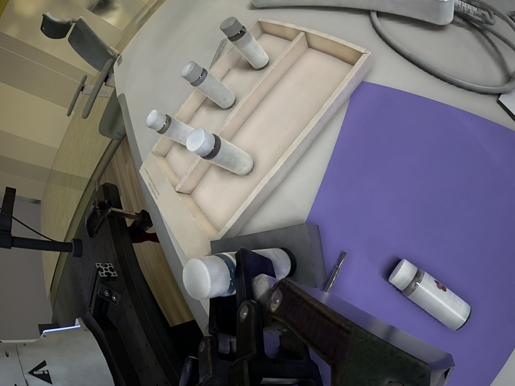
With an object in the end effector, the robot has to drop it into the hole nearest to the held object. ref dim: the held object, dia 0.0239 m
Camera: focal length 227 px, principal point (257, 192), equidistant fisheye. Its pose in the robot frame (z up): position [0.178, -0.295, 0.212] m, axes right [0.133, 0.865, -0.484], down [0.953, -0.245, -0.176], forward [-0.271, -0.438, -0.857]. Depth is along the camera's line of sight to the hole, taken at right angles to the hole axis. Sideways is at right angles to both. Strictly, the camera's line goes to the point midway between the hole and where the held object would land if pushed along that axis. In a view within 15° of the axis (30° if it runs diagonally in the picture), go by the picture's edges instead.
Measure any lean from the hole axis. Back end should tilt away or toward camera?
toward

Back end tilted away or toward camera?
away

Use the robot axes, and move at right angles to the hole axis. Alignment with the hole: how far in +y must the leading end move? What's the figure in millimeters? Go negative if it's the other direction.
0

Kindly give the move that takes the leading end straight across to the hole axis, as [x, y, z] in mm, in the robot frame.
[0.5, 0.0, 0.0]

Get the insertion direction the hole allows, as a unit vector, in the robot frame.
[0.00, 0.00, -1.00]

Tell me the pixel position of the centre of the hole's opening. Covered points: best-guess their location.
(280, 263)

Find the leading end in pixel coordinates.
(277, 263)

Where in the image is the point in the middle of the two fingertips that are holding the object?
(238, 270)

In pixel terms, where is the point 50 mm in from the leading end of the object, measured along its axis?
(233, 272)

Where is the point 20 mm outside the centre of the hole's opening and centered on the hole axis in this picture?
(268, 266)

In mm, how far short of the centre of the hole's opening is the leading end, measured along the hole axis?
5 mm

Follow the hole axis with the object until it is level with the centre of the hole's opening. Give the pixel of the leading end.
(280, 263)

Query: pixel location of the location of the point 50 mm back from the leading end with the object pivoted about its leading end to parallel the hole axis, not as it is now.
(240, 272)
